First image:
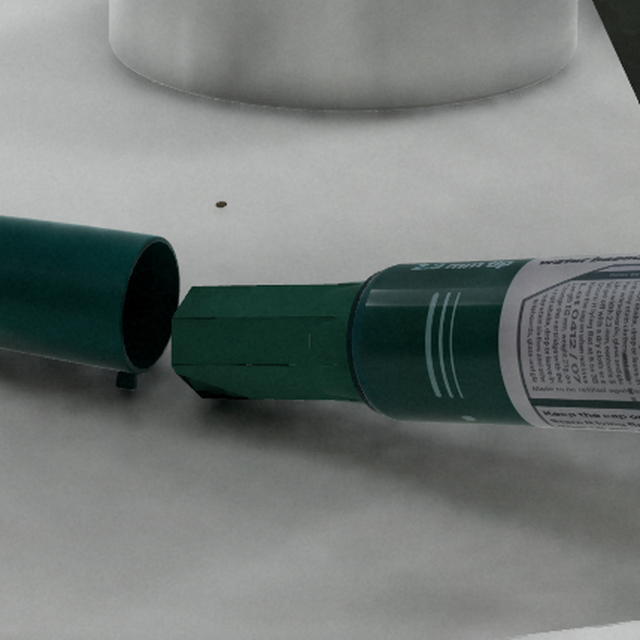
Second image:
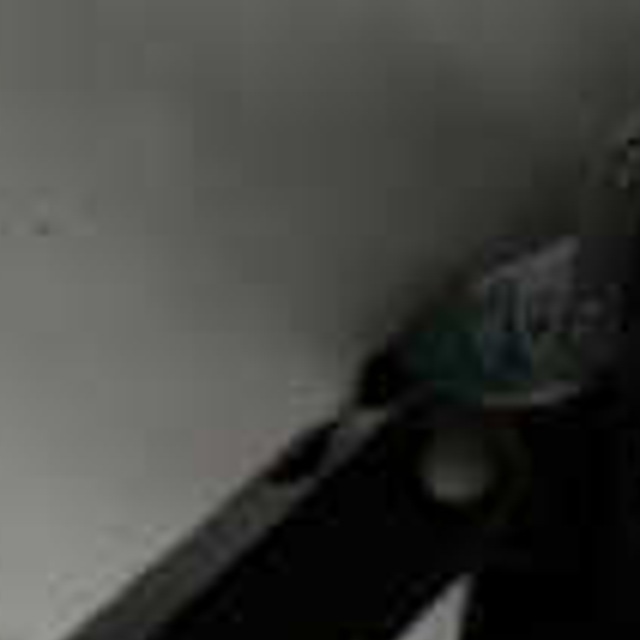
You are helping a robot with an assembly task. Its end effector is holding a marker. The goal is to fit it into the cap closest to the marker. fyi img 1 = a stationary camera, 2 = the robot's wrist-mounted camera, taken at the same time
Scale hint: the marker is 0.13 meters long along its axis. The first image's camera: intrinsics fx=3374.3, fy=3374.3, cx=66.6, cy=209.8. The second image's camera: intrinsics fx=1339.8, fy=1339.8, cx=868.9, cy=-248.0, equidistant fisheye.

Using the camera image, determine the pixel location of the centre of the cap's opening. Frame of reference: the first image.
(150, 305)
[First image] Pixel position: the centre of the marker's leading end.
(205, 342)
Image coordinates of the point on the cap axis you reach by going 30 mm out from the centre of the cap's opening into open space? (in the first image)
(361, 341)
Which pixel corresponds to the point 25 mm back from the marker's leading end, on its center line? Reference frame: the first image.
(364, 342)
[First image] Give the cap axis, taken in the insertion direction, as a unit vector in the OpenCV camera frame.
[-0.89, -0.14, 0.44]
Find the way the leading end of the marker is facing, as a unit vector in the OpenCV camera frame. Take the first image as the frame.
[-0.77, 0.03, 0.63]
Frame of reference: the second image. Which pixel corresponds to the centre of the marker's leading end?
(433, 360)
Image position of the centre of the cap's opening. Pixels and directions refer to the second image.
(409, 394)
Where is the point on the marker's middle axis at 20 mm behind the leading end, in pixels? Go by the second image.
(484, 346)
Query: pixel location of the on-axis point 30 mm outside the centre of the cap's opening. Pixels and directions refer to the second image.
(465, 325)
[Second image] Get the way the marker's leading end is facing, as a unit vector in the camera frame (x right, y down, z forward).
[-0.65, 0.47, 0.60]
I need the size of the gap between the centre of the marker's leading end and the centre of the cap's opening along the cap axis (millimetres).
8.4
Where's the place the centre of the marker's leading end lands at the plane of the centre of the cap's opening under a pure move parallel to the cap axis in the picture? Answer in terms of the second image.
(418, 378)
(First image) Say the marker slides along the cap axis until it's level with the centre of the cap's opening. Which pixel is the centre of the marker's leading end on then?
(147, 332)
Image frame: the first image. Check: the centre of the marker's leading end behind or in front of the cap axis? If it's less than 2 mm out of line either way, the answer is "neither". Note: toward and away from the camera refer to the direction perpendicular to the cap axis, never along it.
neither
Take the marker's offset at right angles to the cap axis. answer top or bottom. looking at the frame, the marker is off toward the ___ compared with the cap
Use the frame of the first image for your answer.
bottom
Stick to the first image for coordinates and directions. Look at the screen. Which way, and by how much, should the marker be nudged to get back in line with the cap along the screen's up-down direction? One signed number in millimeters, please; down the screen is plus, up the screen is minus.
-3.6 mm
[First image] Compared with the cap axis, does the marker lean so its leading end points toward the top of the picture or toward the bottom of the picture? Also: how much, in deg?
8° down
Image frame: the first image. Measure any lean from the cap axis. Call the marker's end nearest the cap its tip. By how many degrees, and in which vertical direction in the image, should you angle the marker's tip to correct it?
8° up
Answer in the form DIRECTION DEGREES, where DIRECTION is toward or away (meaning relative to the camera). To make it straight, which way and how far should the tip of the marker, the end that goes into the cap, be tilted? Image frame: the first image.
toward 14
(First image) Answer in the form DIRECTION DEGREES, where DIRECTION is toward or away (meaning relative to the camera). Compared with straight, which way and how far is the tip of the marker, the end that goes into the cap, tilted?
away 14
